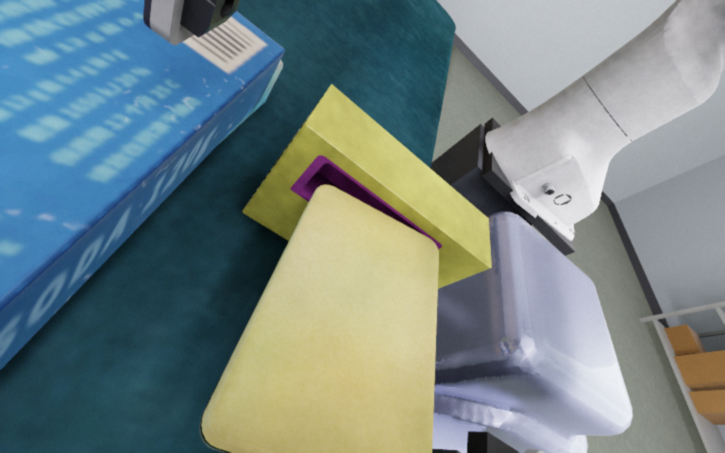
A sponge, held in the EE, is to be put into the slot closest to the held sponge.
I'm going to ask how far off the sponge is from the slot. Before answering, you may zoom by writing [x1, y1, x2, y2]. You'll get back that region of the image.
[210, 63, 600, 453]
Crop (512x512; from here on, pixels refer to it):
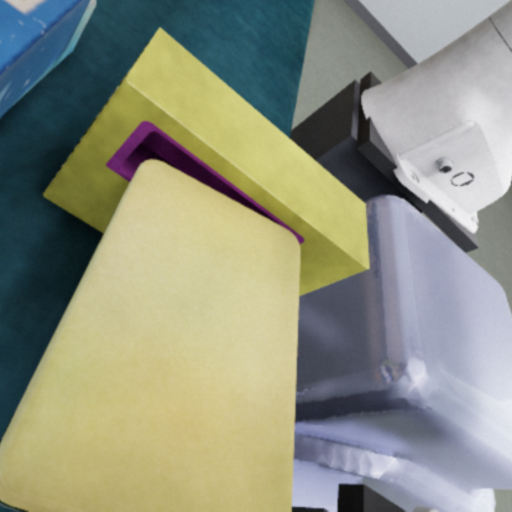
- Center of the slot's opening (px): (207, 203)
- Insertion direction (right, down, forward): [0.22, -0.72, 0.65]
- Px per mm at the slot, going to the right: 2.4
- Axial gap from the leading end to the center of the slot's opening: 2 mm
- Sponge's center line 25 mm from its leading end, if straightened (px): (199, 261)
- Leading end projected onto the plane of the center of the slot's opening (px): (213, 209)
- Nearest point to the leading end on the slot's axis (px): (206, 207)
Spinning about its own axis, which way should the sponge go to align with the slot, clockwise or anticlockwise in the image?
It should go clockwise.
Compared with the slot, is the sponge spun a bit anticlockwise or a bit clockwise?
anticlockwise
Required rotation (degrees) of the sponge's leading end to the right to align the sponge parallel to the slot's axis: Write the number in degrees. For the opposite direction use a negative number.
0.9
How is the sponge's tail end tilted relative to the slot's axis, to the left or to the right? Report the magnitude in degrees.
0.9° right
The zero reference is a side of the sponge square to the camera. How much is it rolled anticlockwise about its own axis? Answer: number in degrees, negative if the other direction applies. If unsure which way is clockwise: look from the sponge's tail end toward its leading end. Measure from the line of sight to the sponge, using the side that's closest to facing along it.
-19.0
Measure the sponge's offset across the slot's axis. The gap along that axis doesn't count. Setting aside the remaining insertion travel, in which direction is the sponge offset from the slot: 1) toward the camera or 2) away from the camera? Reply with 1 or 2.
2
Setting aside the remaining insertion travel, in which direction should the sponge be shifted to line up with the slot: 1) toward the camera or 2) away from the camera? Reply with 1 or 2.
1
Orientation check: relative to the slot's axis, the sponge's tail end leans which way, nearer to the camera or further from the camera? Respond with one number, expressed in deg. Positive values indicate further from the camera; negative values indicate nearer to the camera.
-3.2
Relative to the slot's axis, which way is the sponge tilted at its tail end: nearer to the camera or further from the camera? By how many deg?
3.2° nearer
